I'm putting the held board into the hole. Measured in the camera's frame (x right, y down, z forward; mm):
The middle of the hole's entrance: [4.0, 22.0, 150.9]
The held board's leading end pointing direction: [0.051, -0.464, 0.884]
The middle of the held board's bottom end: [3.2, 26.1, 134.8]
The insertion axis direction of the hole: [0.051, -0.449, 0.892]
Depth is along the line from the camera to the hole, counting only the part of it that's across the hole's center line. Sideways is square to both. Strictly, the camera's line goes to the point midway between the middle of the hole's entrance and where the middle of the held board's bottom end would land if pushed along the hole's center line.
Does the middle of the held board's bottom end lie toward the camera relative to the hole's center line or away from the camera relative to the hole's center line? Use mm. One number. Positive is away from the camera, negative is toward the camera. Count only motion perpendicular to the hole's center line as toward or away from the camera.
-3.5
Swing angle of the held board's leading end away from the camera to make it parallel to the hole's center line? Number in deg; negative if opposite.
0.9
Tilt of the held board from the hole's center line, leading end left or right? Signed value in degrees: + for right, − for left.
0.0
